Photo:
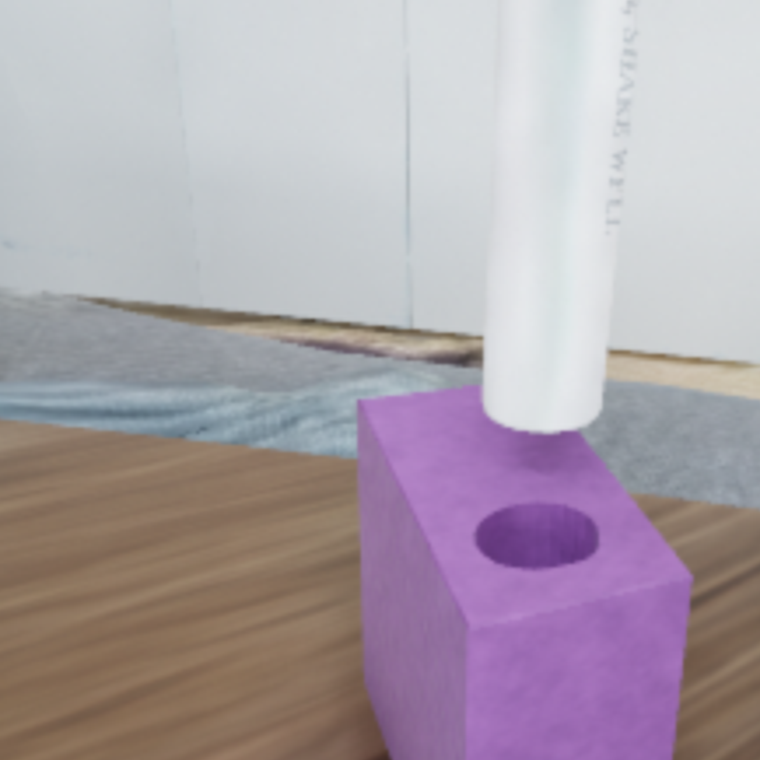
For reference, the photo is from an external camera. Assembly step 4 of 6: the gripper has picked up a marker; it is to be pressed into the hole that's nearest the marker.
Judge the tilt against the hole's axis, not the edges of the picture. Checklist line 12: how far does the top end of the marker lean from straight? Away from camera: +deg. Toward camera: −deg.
3°

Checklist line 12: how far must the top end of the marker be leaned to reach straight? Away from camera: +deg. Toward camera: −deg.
-3°

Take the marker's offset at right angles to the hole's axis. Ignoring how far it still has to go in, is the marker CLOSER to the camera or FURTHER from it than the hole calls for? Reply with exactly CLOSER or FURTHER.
FURTHER

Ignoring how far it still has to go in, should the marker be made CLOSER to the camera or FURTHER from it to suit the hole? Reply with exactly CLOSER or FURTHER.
CLOSER

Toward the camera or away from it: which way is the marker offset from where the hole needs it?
Away
